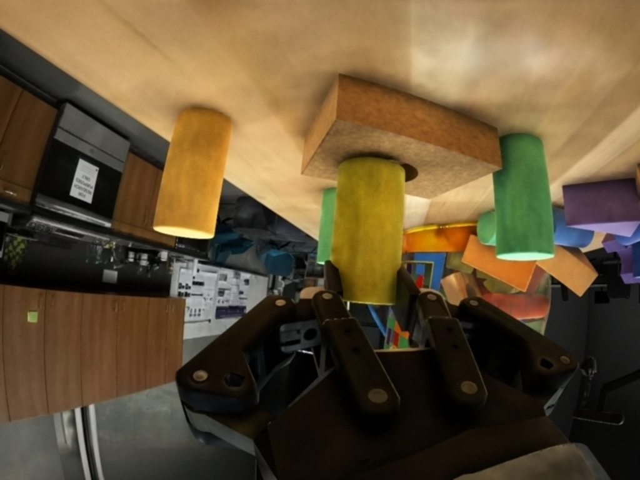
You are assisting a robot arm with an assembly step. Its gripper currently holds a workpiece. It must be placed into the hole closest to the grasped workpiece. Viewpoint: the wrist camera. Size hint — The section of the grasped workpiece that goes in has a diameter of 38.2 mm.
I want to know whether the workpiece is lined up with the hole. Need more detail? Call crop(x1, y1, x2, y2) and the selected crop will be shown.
crop(220, 80, 500, 360)
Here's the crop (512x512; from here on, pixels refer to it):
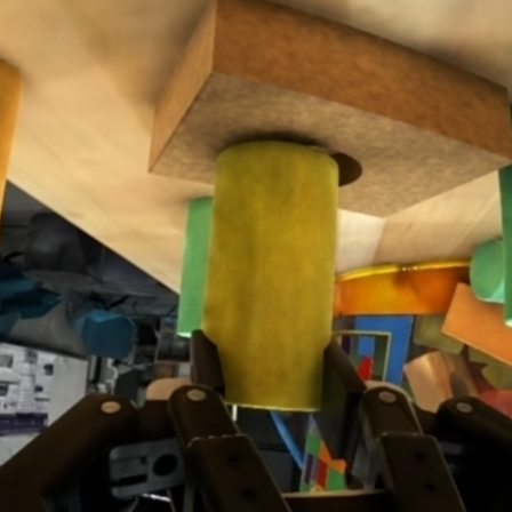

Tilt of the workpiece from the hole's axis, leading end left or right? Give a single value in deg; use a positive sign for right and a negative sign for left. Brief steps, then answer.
Leading end at [277, 163]
50 mm back along its center line: [266, 323]
If it were straight, that would be at [269, 323]
The difference has a component of 3.2 px left
At about 3.39 px/mm, that's 3.2 / 3.39 = 0.9 mm
Its tail end leans asin(0.9 / 50) = 1° that way, so its leading end points right
Final answer: 1

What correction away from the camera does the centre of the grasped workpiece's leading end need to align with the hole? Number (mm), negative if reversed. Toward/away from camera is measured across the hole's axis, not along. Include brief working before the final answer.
Leading end at [277, 163], hole at [302, 169]
Gap along the axis ≈ 2.4 mm
Pushed straight in, it lands at [278, 156]
Its miss has a component of 12.1 px toward the camera
Scale that way ≈ 1.17 px/mm
Offset = 12.1 / 1.17 = 10.3 mm
Final answer: 10.3

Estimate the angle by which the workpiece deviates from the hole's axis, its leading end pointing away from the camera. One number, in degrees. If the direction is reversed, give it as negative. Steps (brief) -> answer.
If it were straight, the workpiece would be seen about 68° from end-on
It's seen about 69° from end-on
Its tail end leans 69 - 68 = 1° away from the camera, so its leading end points toward the camera
Final answer: -1
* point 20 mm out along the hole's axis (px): [301, 228]
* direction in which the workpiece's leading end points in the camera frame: [0.10, -0.99, 0.13]
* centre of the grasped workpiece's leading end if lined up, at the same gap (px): [302, 176]
